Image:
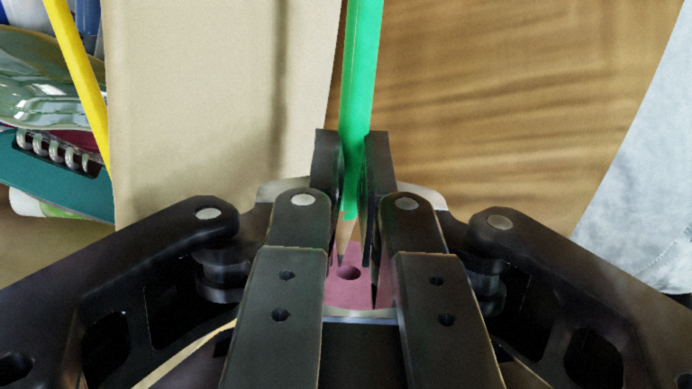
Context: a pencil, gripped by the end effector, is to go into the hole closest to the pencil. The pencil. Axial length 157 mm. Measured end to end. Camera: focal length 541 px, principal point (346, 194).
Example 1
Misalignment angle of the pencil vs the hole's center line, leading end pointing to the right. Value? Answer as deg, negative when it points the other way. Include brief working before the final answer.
Leading end at (339, 266)
50 mm back along its center line: (352, 128)
If it were straight, that would be at (351, 121)
The difference has a component of 2.0 px to the right
At about 3.55 px/mm, that's 2.0 / 3.55 = 0.6 mm
Its rear end leans asin(0.6 / 50) = 1° that way, so its leading end points to the left
Answer: -1
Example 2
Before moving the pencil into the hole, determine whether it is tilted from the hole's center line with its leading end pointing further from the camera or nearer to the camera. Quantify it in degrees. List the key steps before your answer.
If it were straight, the pencil would be seen about 55° from end-on
It's seen about 50° from end-on
Its rear end leans 55 - 50 = 5° nearer to the camera, so its leading end points further from the camera
Answer: further, 5°
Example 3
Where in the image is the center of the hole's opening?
(348, 272)
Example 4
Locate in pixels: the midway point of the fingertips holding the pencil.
(350, 163)
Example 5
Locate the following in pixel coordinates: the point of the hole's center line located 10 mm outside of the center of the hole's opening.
(350, 246)
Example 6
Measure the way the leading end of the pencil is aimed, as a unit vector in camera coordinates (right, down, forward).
[-0.08, 0.84, 0.54]
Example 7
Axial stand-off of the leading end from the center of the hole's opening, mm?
2.0 mm
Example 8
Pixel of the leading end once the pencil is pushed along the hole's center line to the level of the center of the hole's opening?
(338, 271)
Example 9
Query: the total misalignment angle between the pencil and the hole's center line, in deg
6°
